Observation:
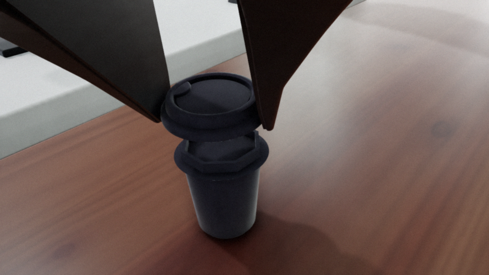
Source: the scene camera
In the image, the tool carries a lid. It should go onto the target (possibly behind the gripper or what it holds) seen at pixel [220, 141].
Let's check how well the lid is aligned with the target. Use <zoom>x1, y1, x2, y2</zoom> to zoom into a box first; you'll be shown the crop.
<zoom>130, 60, 290, 220</zoom>
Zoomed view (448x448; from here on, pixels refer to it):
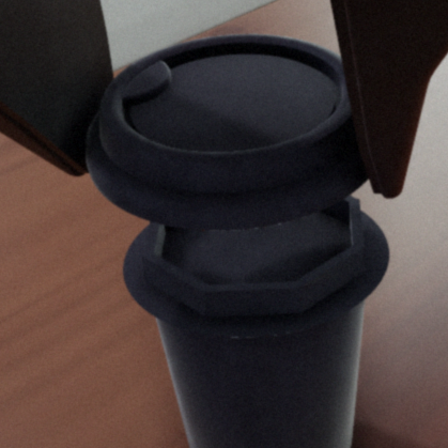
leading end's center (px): (237,143)
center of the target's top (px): (253,226)
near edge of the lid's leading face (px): (244,231)
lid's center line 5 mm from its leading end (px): (233,107)
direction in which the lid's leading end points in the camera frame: [0.04, 0.81, 0.58]
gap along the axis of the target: 0.0148 m
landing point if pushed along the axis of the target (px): (246,244)
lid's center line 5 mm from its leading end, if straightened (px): (234,106)
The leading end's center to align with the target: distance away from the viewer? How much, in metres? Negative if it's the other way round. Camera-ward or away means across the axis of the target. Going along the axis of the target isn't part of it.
0.0042
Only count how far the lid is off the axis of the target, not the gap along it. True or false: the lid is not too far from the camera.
True
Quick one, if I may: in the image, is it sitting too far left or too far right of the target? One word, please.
left
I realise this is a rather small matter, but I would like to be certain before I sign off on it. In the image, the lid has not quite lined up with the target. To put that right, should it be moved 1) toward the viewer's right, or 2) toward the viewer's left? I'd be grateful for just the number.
1
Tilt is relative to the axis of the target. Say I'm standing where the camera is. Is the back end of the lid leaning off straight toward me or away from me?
Toward
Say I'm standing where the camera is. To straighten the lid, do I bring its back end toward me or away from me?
Away
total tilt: 3.9 deg
